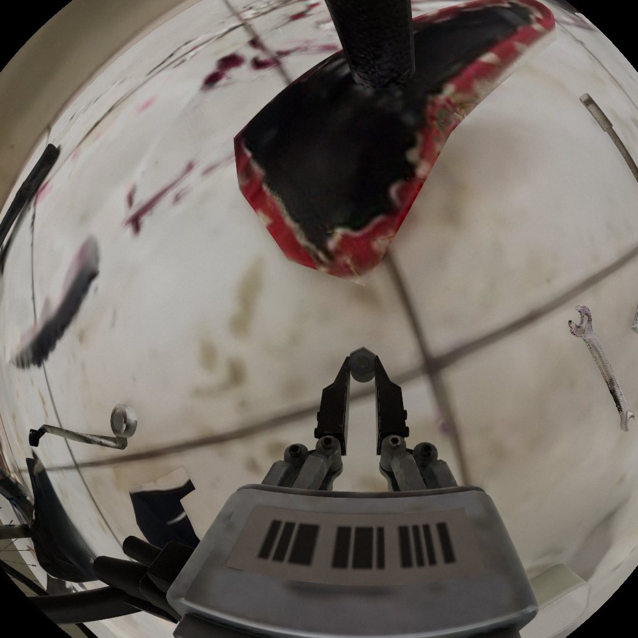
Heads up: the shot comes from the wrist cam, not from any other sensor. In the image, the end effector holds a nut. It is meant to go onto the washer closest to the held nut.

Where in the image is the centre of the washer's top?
(363, 370)

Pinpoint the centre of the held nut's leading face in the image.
(362, 360)

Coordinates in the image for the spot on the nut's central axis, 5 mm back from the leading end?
(362, 361)

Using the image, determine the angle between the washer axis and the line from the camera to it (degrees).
10°

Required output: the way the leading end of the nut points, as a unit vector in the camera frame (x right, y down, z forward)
[0.16, -0.06, 0.99]

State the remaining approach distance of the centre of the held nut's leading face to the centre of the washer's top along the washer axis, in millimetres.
Unclear when looking along the axis: probably 0 to 14 mm. A side view would help.

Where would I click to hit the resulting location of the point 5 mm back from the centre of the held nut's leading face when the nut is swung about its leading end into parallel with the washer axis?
(362, 361)

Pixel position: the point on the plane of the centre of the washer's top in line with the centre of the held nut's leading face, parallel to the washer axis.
(362, 359)

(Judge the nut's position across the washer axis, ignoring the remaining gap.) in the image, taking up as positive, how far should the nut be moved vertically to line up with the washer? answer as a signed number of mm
-6 mm
